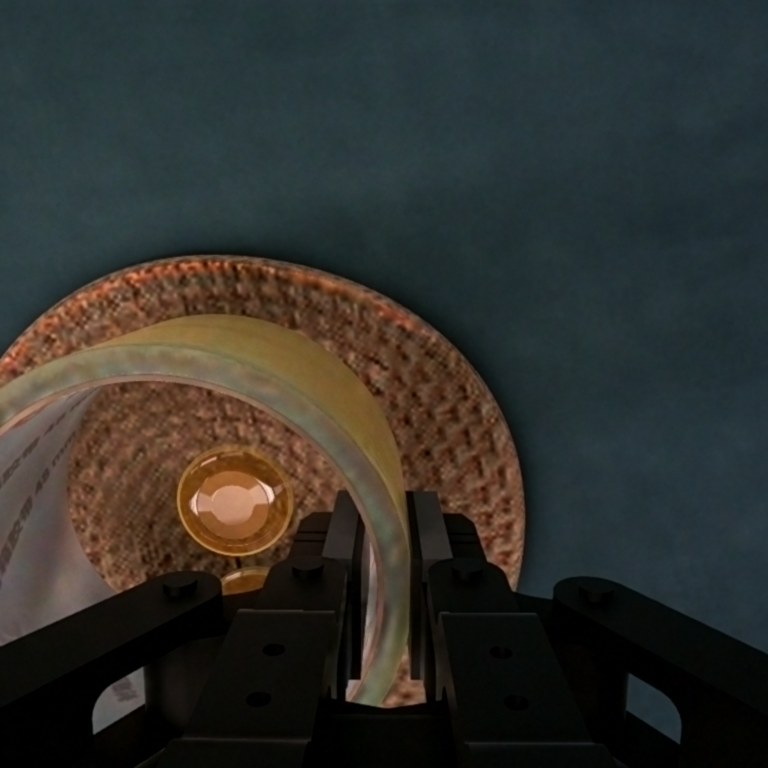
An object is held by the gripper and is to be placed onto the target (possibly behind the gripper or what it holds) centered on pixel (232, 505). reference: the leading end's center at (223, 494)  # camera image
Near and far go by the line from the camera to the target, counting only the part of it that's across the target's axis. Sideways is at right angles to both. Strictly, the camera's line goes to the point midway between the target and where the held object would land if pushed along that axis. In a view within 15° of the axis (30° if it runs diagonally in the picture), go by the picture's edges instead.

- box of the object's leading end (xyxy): [42, 315, 402, 657]
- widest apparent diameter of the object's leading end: 364 px
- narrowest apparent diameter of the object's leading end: 340 px
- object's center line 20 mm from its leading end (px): (204, 524)
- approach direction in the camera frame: [0.00, -0.19, 0.98]
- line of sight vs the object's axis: 23 degrees
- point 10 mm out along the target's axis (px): (224, 520)
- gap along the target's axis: 6.1 mm
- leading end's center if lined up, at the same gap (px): (227, 514)
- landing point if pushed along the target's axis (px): (228, 486)
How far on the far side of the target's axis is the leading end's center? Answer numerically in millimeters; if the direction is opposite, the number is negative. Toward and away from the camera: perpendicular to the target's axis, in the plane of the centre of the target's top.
-4.2
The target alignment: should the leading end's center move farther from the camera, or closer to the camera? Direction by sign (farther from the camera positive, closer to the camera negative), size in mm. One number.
4.2
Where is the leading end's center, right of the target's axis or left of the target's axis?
left
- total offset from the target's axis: 5.4 mm
